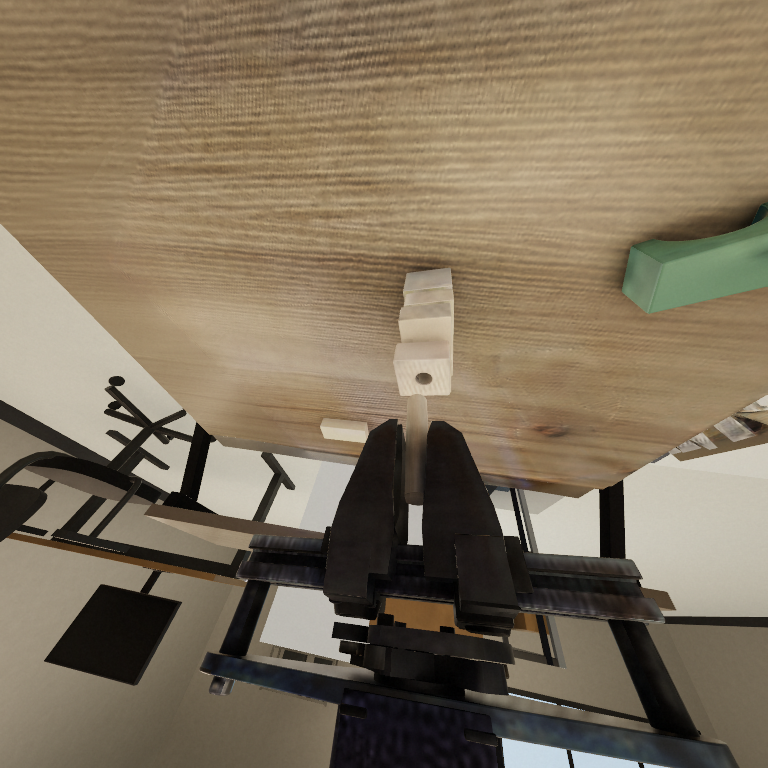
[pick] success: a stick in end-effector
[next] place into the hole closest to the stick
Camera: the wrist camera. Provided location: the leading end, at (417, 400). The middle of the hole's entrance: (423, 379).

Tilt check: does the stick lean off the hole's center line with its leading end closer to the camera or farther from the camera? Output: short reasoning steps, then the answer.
Leading end at (417, 400)
30 mm back along its center line: (416, 453)
If it were straight, that would be at (413, 458)
The difference has a component of 4.5 px closer to the camera
At about 1.23 px/mm, that's 4.5 / 1.23 = 3.7 mm
Its tail end leans asin(3.7 / 30) = 7° that way, so its leading end points farther from the camera
Answer: farther
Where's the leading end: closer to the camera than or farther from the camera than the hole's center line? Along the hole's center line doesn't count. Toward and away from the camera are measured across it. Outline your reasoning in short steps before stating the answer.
Leading end at (417, 400), hole at (423, 379)
Gap along the axis ≈ 23.6 mm
Pushed straight in, it lands at (419, 367)
Its miss has a component of 11.1 px closer to the camera
Scale that way ≈ 1.3 px/mm
Offset = 11.1 / 1.3 = 8.5 mm
Answer: closer
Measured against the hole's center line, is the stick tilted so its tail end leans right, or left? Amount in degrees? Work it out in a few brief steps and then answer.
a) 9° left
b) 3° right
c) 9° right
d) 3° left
Leading end at (417, 400)
30 mm back along its center line: (416, 453)
If it were straight, that would be at (413, 458)
The difference has a component of 3.6 px right
At about 2.58 px/mm, that's 3.6 / 2.58 = 1.4 mm
Its tail end leans asin(1.4 / 30) = 3° that way, so its leading end points left
Answer: b
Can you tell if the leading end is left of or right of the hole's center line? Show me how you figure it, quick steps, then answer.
Leading end at (417, 400), hole at (423, 379)
Gap along the axis ≈ 23.6 mm
Pushed straight in, it lands at (419, 367)
Its miss has a component of 4.9 px left
Scale that way ≈ 1.8 px/mm
Offset = 4.9 / 1.8 = 2.7 mm
Answer: left
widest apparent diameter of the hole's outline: 17 px
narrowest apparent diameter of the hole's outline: 12 px
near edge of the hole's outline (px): (424, 373)
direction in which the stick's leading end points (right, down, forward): [0.11, -0.63, 0.77]
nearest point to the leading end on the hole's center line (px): (422, 412)
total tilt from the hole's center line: 8°
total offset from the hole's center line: 9.0 mm
